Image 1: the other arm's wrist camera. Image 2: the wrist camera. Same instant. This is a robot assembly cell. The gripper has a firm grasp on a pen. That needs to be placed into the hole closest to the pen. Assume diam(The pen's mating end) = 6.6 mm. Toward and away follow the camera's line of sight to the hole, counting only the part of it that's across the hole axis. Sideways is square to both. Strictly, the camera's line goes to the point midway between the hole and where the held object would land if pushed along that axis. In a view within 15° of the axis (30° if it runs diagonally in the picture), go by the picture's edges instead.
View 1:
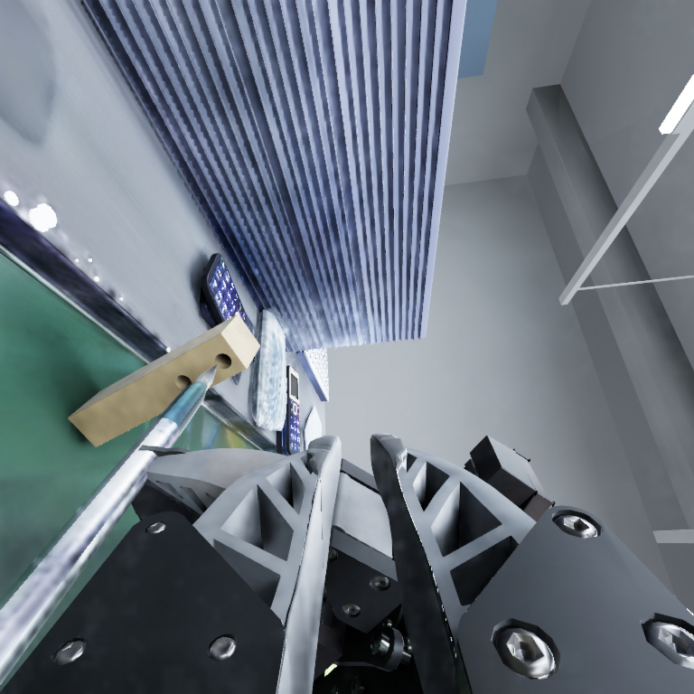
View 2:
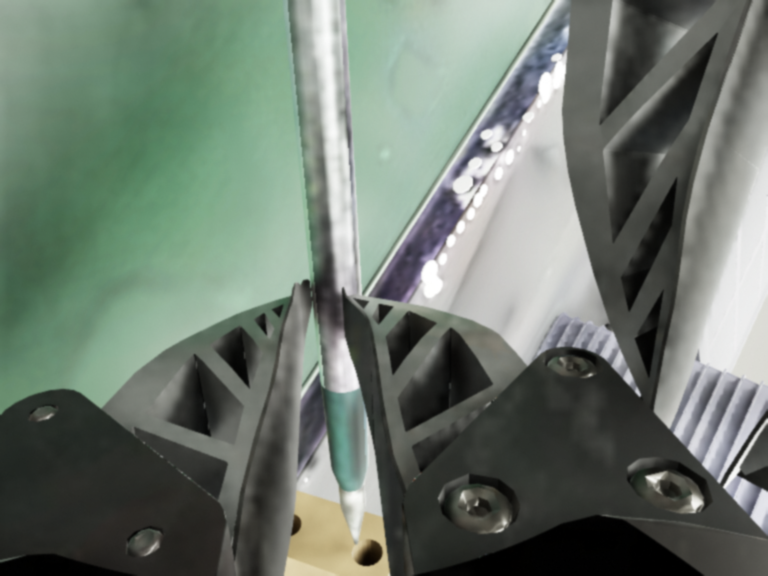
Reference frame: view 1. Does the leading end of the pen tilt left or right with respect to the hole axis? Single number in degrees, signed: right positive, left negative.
1
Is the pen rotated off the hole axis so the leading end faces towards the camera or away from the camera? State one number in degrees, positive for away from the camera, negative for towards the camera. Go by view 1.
-1
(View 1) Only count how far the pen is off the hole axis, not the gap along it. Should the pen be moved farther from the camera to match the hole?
No
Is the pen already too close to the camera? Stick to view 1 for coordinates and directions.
No
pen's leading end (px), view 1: [216, 365]
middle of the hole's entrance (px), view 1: [223, 361]
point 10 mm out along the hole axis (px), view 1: [216, 370]
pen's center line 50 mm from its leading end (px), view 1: [170, 423]
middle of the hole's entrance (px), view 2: [367, 552]
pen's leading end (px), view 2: [356, 543]
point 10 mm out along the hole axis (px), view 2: [366, 526]
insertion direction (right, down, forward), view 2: [0.02, 0.90, 0.44]
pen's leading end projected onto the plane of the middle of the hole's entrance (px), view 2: [356, 548]
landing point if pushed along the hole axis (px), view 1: [217, 363]
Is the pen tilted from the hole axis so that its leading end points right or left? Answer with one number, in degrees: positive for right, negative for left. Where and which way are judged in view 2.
1
